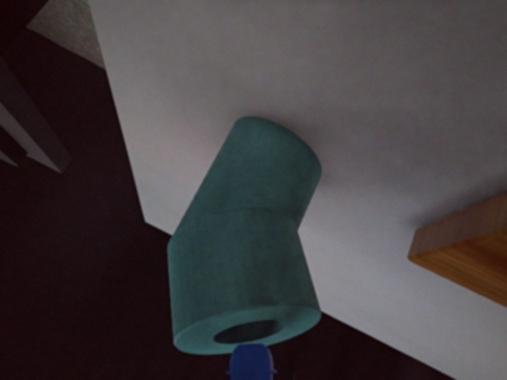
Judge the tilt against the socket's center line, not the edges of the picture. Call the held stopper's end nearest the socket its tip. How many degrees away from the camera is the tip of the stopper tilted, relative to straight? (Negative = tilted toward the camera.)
-10°
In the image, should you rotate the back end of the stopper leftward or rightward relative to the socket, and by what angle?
Rightward, 10°
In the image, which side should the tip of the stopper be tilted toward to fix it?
Left
